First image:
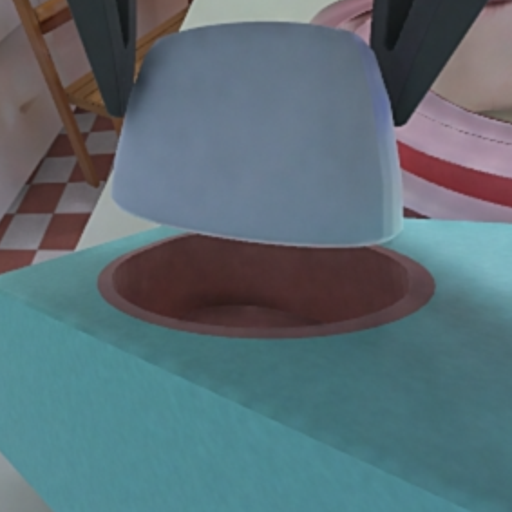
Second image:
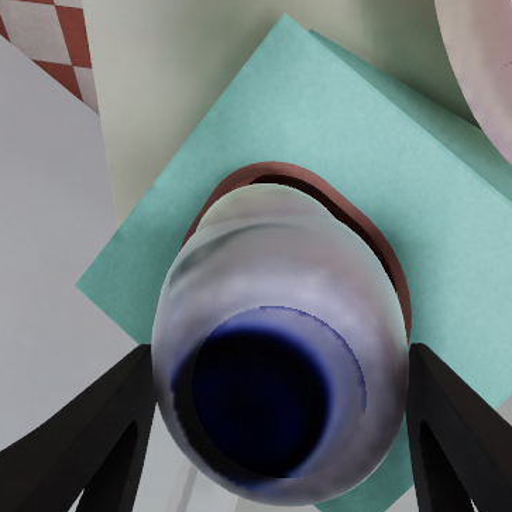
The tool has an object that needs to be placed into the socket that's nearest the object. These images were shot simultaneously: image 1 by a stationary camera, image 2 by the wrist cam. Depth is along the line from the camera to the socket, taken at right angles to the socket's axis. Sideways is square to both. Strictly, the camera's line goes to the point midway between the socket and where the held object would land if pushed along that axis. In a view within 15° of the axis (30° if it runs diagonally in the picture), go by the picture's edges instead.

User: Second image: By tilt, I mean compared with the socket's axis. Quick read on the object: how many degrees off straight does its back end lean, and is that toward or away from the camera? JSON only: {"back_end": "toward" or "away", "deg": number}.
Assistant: {"back_end": "toward", "deg": 4.9}

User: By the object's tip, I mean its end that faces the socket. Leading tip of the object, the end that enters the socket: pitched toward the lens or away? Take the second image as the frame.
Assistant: Away

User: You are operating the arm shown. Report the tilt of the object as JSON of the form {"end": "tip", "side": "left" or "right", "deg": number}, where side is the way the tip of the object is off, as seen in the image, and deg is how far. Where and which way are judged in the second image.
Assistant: {"end": "tip", "side": "left", "deg": 8.6}

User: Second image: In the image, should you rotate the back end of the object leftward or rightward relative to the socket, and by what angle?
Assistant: Leftward, 8.6°

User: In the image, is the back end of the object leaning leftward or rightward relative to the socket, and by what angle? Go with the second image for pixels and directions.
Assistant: Rightward, 8.6°
